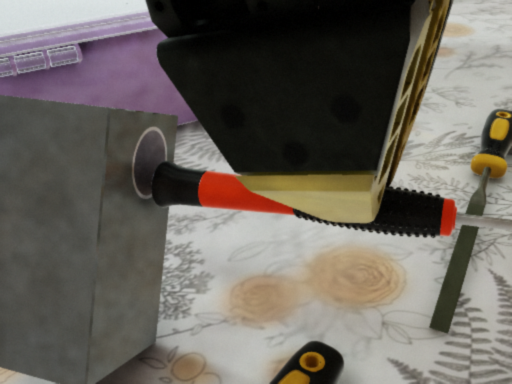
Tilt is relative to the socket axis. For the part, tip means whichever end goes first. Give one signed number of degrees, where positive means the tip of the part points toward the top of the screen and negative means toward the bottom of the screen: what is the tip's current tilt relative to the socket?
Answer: -2

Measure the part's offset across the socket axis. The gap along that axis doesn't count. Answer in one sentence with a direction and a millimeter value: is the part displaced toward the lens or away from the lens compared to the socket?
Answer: It is displaced 6 mm away from the lens.

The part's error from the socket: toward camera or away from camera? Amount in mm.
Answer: Away from camera, 6 mm.

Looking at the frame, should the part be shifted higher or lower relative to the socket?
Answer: Higher

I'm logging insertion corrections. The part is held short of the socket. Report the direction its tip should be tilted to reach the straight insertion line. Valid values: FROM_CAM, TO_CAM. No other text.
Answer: TO_CAM
